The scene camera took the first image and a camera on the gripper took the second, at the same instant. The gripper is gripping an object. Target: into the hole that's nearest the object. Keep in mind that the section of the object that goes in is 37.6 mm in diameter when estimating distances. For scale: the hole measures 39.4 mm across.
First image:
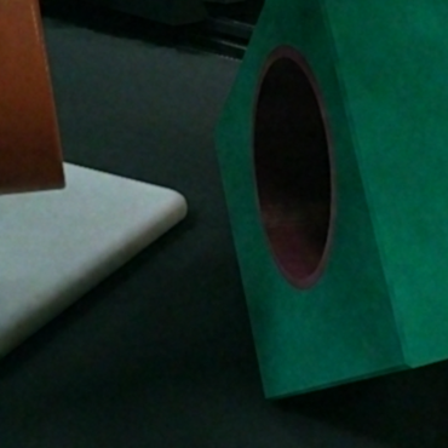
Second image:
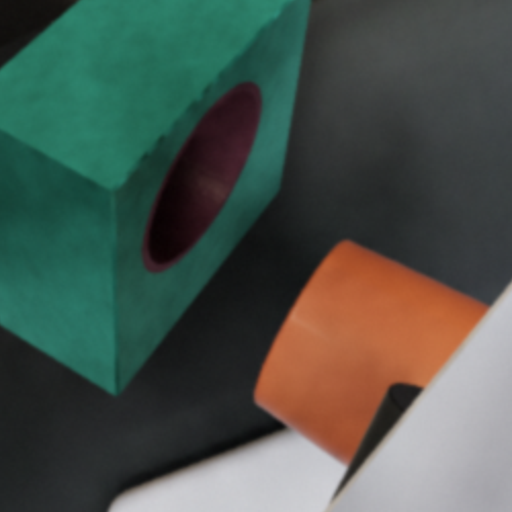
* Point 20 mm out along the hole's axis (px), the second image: (290,224)
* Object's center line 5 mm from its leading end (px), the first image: (6,72)
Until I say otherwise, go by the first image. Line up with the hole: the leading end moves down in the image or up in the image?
Down
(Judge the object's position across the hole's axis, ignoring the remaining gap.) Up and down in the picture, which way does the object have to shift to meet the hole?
Down
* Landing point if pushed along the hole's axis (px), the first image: (267,90)
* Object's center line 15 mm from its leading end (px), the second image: (372,360)
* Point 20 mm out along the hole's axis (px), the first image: (162,174)
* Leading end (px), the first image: (49,75)
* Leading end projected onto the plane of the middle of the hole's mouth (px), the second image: (156,237)
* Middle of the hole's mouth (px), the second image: (205,178)
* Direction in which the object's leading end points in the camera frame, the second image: [-0.86, -0.45, 0.24]
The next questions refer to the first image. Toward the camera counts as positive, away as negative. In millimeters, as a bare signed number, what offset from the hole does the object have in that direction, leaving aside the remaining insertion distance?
-8.7
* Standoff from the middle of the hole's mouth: 0.0325 m
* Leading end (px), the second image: (301,320)
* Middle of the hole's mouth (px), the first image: (287,171)
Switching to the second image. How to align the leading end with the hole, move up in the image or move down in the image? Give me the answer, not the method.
Up
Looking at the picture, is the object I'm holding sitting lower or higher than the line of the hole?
lower
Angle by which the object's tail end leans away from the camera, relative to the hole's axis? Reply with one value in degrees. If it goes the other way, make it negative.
1
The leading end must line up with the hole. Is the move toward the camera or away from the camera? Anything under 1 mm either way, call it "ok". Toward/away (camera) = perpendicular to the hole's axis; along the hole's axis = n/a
Away
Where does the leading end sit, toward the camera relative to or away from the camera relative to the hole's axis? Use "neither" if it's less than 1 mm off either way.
Toward
